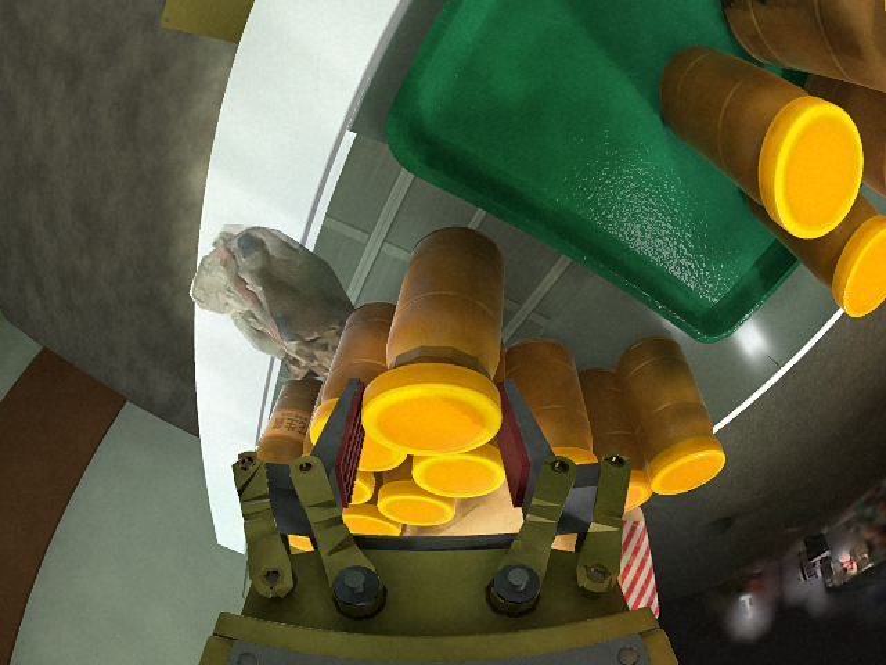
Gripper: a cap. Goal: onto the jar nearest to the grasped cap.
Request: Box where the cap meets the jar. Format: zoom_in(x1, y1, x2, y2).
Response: zoom_in(340, 270, 550, 480)
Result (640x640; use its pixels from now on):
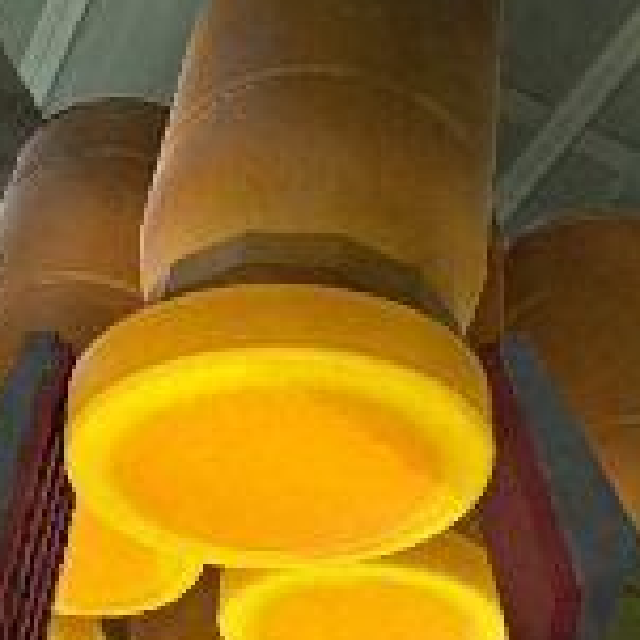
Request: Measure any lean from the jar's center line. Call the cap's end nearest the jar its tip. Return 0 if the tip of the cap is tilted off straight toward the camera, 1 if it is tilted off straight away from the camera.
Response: 0
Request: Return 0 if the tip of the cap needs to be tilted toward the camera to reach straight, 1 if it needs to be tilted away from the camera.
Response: 1
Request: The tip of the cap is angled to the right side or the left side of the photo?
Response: It is angled to the left side.
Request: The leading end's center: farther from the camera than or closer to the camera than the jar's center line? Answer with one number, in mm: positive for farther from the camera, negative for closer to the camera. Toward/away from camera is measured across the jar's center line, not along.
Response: -11
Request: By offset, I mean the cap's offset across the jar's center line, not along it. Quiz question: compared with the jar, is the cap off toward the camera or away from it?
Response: Toward it
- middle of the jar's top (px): (295, 382)
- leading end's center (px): (278, 415)
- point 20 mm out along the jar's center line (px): (284, 486)
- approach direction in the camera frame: [0.06, -0.64, 0.77]
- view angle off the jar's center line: 49°
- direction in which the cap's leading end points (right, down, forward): [-0.02, -0.73, 0.69]
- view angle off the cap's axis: 58°
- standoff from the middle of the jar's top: 16 mm
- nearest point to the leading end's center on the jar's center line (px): (287, 464)
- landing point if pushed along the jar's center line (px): (287, 332)
